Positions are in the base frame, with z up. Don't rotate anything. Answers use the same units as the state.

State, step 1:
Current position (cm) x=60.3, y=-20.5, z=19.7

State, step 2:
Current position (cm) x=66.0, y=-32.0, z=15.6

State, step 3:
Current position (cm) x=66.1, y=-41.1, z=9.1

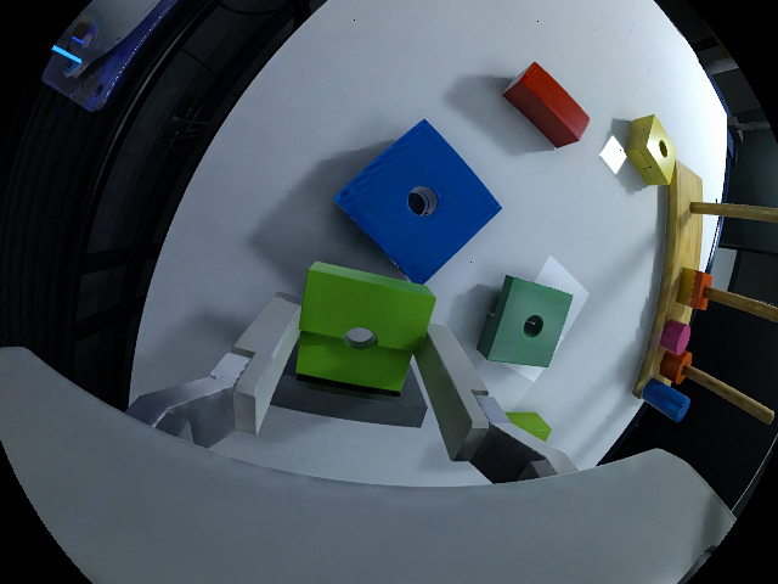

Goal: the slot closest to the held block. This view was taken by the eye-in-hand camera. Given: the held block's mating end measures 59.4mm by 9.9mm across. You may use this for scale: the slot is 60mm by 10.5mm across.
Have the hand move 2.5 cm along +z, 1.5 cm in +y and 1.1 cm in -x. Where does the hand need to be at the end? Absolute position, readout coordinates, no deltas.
x=65.0, y=-39.6, z=11.6
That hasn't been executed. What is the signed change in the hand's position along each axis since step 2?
x=0.1, y=-9.1, z=-6.5
